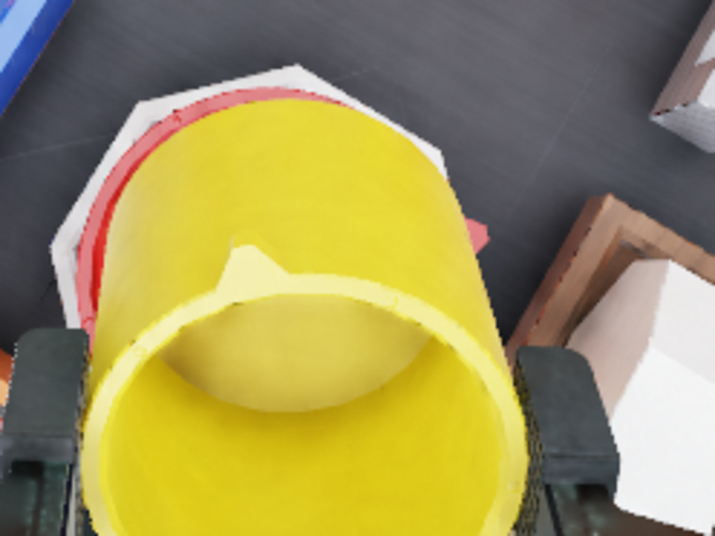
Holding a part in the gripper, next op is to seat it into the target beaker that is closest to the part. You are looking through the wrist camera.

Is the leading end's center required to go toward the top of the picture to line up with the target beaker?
no

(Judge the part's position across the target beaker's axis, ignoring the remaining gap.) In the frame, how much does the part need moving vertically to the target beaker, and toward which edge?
3 mm, toward the bottom edge

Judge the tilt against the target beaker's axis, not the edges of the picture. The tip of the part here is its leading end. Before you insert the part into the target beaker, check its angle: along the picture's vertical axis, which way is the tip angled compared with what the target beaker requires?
Up
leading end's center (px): (286, 262)
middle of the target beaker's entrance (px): (270, 281)
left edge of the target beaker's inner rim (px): (92, 281)
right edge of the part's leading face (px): (468, 263)
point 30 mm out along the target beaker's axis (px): (278, 283)
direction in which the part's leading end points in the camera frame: [0.03, -0.33, 0.94]

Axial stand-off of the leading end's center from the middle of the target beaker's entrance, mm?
Hard to tell from nearly end-on: about 0 to 24 mm. A look from the side would help.
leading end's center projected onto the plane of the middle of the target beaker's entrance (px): (280, 262)
